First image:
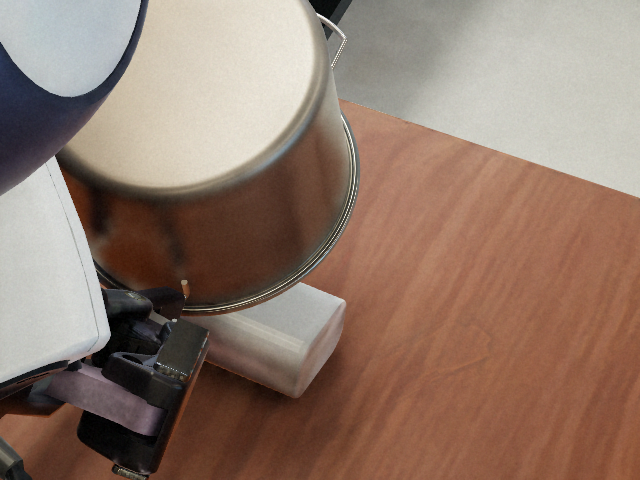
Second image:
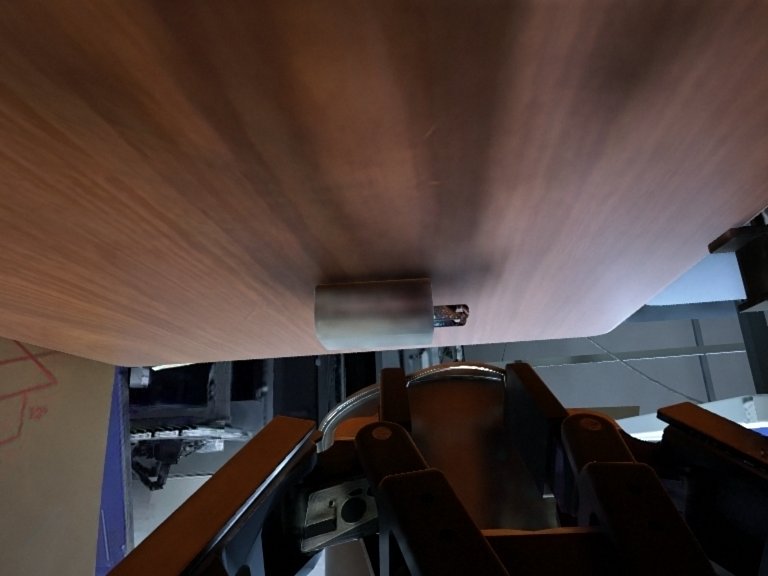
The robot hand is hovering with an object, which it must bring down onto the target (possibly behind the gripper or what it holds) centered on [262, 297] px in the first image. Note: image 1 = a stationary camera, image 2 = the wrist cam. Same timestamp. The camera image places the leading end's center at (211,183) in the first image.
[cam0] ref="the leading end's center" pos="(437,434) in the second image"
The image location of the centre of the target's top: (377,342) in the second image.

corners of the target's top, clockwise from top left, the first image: (218,246), (346,298), (307,350), (177,296)
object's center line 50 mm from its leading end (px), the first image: (187,99)
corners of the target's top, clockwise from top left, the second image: (314,338), (434,331), (432,346), (326,351)
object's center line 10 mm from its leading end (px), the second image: (441,458)
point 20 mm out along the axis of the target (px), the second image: (379,390)
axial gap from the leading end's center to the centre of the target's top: 38.7 mm
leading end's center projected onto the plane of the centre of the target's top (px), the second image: (431,339)
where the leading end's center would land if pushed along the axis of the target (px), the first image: (200,273)
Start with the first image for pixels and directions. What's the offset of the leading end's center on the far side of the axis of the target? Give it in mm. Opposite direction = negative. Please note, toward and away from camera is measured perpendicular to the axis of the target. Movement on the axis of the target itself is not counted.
7.8
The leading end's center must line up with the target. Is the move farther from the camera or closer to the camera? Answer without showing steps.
closer
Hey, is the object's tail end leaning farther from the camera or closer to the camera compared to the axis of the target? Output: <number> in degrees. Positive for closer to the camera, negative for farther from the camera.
22
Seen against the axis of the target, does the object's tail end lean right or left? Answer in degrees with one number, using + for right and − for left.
-11
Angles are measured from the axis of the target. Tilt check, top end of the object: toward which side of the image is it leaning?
Left
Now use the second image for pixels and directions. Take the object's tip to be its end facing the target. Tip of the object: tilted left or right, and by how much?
Left by 2°
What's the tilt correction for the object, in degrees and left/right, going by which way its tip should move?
2° right
